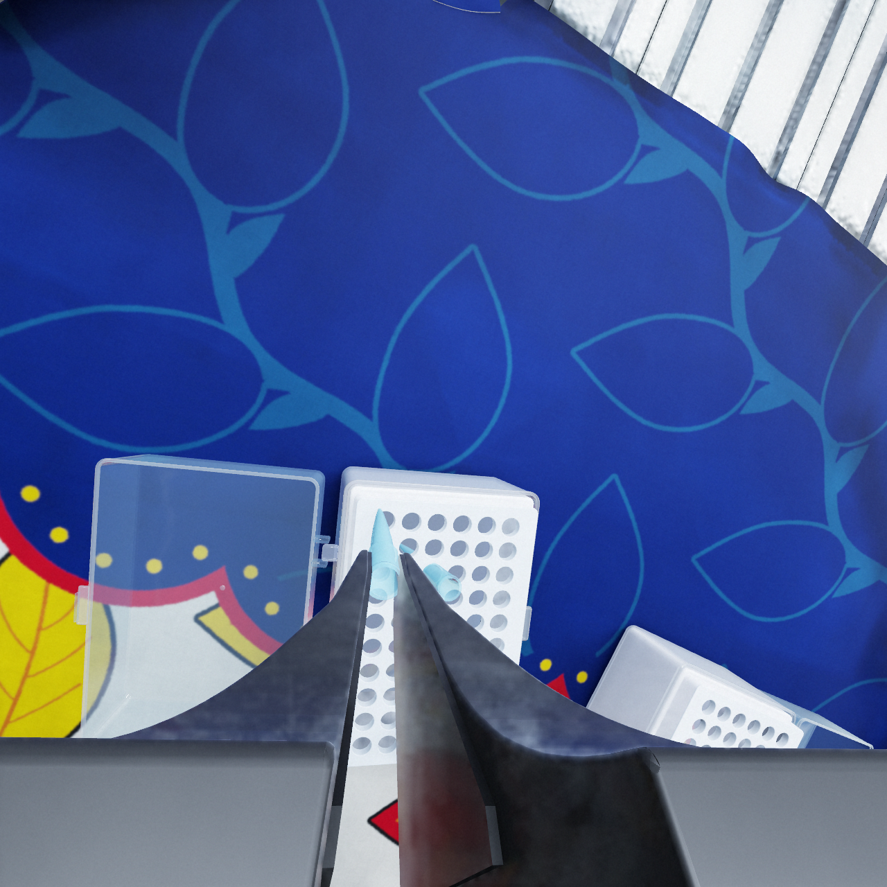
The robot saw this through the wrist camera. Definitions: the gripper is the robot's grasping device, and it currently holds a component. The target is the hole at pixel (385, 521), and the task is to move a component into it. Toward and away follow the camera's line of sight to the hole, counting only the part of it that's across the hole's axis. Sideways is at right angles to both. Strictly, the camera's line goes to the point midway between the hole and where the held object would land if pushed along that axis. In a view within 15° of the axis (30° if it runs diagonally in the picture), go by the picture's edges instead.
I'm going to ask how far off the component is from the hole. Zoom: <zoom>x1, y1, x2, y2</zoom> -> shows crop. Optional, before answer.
<zoom>330, 470, 430, 570</zoom>
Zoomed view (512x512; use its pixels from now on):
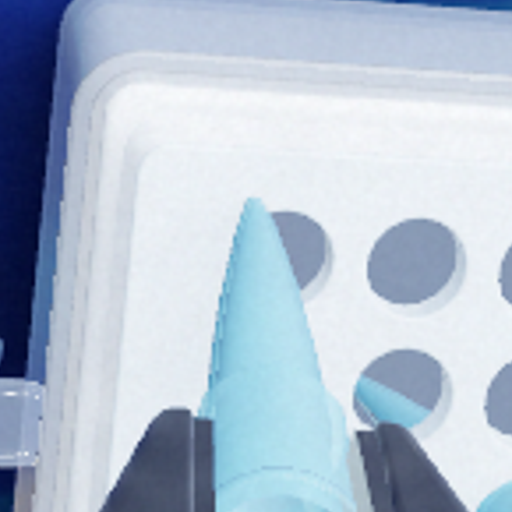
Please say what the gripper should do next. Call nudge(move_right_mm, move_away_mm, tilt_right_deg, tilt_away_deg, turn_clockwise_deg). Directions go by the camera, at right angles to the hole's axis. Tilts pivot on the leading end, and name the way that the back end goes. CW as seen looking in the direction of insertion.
nudge(0.0, 5.5, 6, 2, 0)
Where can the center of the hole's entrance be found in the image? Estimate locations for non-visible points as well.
(282, 262)
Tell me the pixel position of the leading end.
(254, 205)
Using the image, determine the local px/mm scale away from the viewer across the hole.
12.5
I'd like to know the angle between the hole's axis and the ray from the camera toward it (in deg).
16
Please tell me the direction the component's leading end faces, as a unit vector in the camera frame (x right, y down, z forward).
[-0.14, -0.12, 0.98]
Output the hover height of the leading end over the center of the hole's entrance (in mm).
1.6
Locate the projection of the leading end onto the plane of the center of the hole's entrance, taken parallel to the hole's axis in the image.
(251, 200)
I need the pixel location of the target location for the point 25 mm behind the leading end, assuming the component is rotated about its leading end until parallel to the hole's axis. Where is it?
(298, 292)
